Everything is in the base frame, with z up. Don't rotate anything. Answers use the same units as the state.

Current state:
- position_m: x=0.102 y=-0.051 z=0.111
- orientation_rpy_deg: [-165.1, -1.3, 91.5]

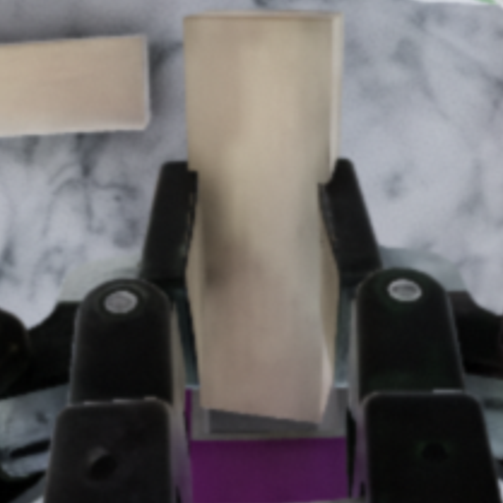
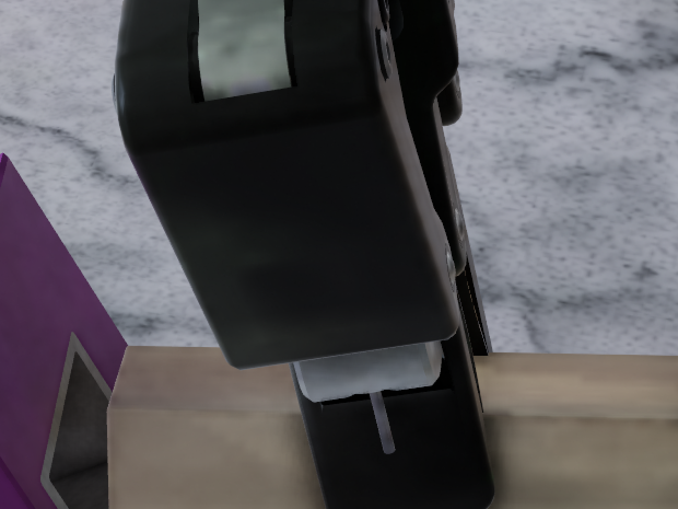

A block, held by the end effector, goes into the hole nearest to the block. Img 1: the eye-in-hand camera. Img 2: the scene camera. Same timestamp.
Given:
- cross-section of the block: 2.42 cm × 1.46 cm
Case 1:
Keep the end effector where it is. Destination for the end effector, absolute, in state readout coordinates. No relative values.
x=0.102 y=-0.051 z=0.111
